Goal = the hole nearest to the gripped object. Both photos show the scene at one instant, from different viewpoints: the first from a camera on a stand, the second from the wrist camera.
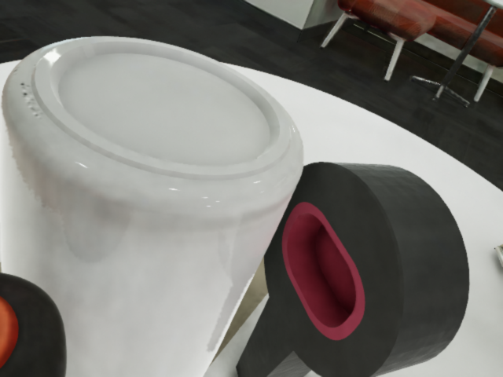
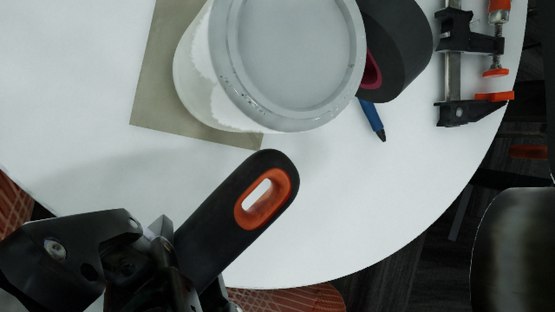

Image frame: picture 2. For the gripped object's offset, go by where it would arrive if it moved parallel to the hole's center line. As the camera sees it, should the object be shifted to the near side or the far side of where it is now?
the far side

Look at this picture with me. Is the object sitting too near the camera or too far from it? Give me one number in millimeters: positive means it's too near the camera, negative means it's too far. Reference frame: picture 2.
+0.9 mm

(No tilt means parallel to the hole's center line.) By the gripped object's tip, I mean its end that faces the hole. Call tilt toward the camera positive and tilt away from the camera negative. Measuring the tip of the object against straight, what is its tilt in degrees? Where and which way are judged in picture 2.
+4°

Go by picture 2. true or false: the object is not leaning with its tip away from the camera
true

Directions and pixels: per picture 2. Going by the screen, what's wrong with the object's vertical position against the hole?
It's low

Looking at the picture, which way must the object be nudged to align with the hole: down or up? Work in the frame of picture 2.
Up

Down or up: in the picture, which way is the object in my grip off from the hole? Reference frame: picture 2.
down
